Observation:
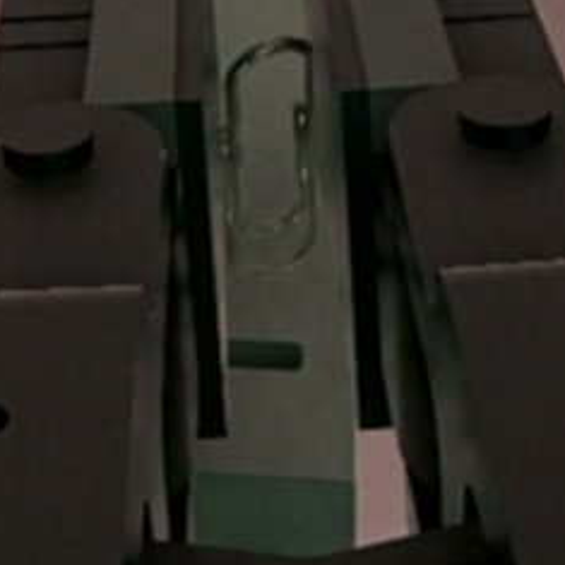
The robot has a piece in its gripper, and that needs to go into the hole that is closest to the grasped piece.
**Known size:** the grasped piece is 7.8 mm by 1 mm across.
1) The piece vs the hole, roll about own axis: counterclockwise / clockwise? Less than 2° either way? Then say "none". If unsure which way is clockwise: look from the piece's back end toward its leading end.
Counterclockwise

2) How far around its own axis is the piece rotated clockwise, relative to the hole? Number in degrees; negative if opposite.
-25

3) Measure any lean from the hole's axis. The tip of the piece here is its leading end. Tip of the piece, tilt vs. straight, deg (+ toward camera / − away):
-3°

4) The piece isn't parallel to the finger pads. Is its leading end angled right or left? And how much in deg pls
0°

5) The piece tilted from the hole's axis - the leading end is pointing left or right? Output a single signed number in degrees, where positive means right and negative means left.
1

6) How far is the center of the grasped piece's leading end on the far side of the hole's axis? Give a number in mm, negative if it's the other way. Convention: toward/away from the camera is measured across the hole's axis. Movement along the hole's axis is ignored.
0.3

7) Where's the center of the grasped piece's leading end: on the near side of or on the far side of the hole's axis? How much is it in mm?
Far side, 0.3 mm

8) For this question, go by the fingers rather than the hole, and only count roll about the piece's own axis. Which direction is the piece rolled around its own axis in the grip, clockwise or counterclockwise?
Counterclockwise

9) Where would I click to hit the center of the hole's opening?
(244, 354)

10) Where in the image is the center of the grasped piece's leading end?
(276, 273)

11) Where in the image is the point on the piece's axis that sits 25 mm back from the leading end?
(265, 75)

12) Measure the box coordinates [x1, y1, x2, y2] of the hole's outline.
[185, 337, 304, 371]

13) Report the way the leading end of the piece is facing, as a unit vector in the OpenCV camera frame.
[0.07, 0.71, 0.70]

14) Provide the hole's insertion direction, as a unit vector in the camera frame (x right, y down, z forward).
[0.05, 0.75, 0.66]

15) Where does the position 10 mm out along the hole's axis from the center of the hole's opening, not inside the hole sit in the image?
(241, 280)

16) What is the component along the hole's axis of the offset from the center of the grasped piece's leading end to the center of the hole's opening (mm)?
10.4 mm

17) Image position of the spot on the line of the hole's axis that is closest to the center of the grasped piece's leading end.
(241, 277)

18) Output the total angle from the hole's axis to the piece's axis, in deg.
3°
